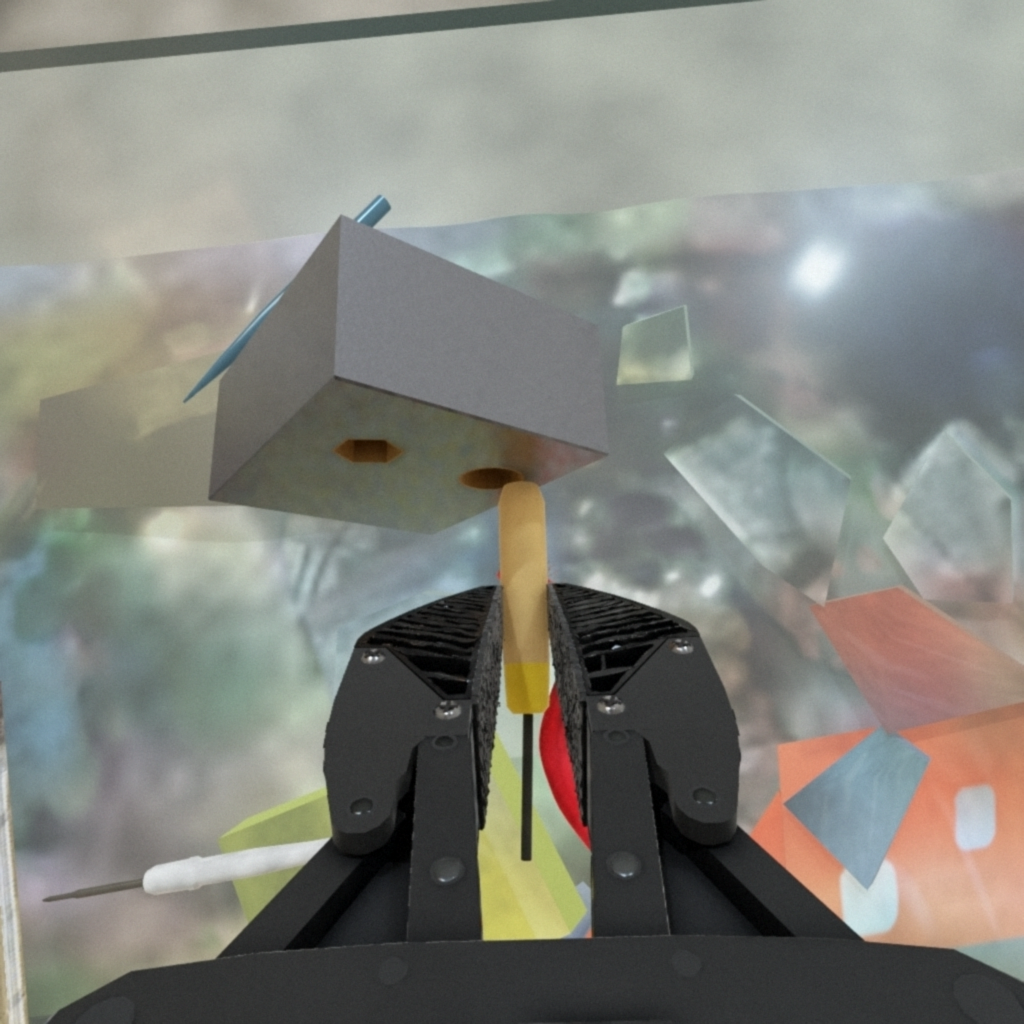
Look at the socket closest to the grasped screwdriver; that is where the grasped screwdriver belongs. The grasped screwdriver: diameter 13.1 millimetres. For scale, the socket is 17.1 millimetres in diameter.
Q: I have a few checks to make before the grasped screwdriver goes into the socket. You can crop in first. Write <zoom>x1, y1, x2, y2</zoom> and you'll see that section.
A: <zoom>420, 430, 620, 630</zoom>
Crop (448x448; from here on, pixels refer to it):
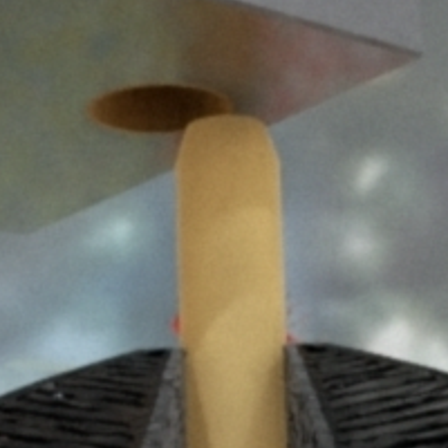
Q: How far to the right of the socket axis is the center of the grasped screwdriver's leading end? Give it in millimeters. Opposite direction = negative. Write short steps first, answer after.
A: Leading end at (226, 128), socket at (160, 109)
Gap along the axis ≈ 2.0 mm
Pushed straight in, it lands at (225, 113)
Its miss has a component of 65.1 px to the right
Scale that way ≈ 7.88 px/mm
Offset = 65.1 / 7.88 = 8.3 mm
=> 8.3
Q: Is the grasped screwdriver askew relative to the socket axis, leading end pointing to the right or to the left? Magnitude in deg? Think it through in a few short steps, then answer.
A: Leading end at (226, 128)
30 mm back along its center line: (233, 361)
If it were straight, that would be at (236, 360)
The difference has a component of 3.2 px to the left
At about 8.23 px/mm, that's 3.2 / 8.23 = 0.4 mm
Its back end leans asin(0.4 / 30) = 1° that way, so its leading end points to the right
=> right, 1 degree
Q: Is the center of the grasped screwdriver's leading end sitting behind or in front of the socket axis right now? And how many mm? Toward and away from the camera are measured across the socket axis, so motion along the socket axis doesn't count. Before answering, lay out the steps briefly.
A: Leading end at (226, 128), socket at (160, 109)
Gap along the axis ≈ 2.0 mm
Pushed straight in, it lands at (225, 113)
Its miss has a component of 6.3 px away from the viewer
Scale that way ≈ 2.71 px/mm
Offset = 6.3 / 2.71 = 2.3 mm
=> behind, 2.3 mm
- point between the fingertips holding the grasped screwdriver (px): (235, 381)
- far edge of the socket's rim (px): (162, 132)
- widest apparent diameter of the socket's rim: 135 px
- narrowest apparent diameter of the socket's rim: 47 px
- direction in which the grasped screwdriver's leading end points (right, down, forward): [-0.03, -0.96, 0.29]
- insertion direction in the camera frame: [-0.04, -0.95, 0.30]
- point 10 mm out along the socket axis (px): (162, 185)
